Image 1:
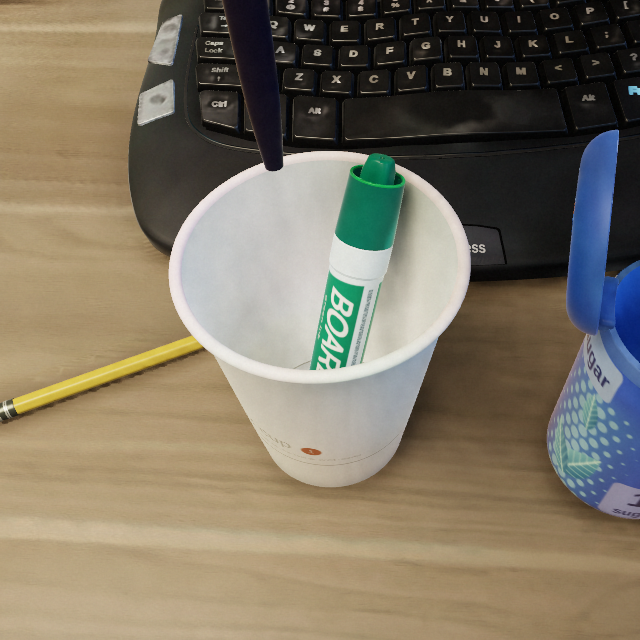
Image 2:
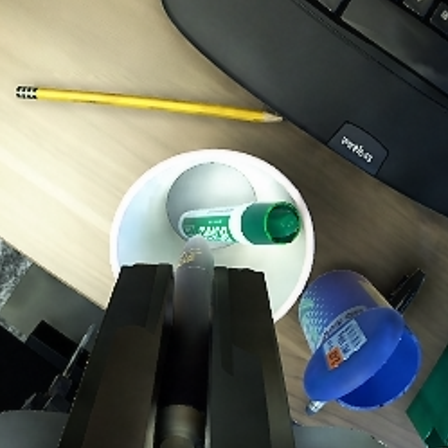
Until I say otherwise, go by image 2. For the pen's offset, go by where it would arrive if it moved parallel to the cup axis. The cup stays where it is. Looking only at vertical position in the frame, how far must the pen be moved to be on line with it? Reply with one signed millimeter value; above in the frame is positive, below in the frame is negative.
-12.1 mm

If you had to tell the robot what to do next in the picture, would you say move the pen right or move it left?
I'd say move it right.

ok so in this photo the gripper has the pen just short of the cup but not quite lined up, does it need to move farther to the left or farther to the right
farther to the right

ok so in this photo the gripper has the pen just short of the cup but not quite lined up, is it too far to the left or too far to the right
too far to the left

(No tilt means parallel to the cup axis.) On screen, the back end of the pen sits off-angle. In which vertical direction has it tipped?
Up

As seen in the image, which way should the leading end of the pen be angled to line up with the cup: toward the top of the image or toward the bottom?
top

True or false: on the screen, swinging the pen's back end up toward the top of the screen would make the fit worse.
True
